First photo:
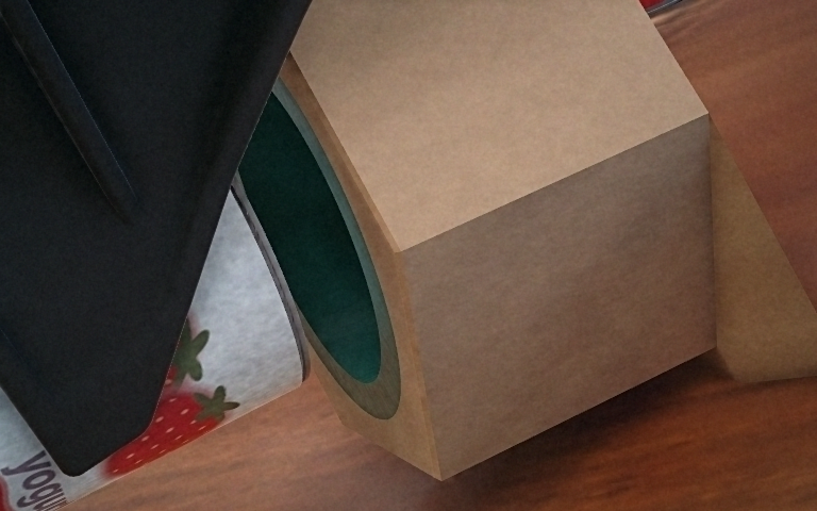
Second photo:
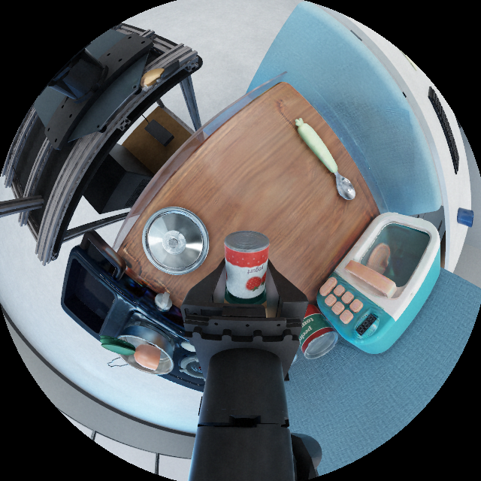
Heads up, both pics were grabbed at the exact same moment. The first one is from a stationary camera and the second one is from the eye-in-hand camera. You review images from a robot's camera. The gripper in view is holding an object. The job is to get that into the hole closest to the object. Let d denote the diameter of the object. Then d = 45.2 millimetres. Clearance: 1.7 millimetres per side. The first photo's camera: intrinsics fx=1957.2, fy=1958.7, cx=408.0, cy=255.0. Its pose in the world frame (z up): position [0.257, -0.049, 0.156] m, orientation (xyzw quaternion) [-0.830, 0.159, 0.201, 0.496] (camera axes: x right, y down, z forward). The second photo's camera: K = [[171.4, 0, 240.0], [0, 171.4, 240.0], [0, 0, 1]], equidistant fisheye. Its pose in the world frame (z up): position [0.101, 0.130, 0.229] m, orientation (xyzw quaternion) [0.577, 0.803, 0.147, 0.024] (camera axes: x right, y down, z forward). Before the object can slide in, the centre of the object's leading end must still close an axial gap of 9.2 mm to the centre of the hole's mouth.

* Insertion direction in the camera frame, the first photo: [0.88, -0.40, 0.28]
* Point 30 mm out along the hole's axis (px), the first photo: (102, 311)
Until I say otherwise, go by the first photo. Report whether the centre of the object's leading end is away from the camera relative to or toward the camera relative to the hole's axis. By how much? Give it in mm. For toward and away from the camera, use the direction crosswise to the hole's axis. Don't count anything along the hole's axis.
Toward, 2.1 mm
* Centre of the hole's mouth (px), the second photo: (246, 289)
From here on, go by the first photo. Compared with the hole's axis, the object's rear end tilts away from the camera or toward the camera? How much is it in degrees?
Away, 2°
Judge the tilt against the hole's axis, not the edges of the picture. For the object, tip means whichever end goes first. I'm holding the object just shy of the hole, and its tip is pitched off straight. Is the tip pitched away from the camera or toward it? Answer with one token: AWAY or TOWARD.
TOWARD
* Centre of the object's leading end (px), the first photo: (235, 235)
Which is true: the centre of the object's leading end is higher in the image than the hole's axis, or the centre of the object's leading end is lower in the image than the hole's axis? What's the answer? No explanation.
Higher
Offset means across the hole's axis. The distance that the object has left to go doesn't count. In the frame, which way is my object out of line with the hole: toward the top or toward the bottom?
top
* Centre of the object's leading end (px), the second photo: (245, 285)
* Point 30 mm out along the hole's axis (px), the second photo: (246, 270)
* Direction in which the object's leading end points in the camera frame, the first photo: [0.87, -0.43, 0.23]
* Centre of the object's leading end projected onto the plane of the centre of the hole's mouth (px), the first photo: (295, 209)
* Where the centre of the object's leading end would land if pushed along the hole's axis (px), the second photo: (245, 290)
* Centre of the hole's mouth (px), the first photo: (298, 225)
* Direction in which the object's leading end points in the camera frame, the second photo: [-0.01, 0.89, 0.45]
